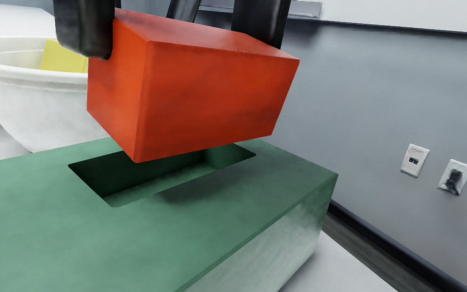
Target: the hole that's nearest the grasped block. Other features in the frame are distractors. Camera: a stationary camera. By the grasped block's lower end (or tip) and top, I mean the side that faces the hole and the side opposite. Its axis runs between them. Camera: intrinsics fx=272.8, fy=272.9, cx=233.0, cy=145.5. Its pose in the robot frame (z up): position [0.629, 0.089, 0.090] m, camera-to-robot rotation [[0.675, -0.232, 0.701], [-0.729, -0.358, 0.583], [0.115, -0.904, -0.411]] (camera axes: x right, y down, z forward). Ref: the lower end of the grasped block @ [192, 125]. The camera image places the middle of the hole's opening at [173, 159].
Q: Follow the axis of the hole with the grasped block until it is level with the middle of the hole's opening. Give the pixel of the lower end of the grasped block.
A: [190, 165]

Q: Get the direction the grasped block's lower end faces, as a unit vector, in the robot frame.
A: [-0.06, 0.20, -0.98]

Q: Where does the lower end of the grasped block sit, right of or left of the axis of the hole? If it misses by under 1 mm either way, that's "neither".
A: Right

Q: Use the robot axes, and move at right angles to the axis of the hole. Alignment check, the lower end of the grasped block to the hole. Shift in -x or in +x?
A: -x

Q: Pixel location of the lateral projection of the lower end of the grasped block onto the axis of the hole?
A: [174, 120]

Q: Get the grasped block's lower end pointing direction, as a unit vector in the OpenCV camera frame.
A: [-0.30, 0.83, 0.48]

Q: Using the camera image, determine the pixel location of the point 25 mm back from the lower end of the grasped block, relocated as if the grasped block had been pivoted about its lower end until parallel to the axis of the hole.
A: [197, 47]

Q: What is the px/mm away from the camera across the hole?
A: 1.3

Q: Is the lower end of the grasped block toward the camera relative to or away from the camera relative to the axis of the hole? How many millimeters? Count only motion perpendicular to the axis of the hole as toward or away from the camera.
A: Toward, 4.5 mm

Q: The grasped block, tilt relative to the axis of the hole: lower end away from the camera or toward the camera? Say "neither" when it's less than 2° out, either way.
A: Away

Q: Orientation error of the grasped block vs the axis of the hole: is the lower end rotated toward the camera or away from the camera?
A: Away

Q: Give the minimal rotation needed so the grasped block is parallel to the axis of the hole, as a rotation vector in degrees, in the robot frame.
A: [-11, -3, 0]

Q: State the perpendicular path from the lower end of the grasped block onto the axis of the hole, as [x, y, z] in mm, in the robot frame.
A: [-2.1, 7.4, 0.0]

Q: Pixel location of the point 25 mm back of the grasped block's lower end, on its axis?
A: [211, 52]

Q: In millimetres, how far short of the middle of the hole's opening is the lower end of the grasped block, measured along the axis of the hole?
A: 15.5 mm

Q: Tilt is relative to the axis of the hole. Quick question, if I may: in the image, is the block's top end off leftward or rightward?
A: It is off 10° rightward.

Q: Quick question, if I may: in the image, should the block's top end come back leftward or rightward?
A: It should come back 10° leftward.

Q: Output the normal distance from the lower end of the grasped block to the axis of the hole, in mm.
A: 7.6 mm
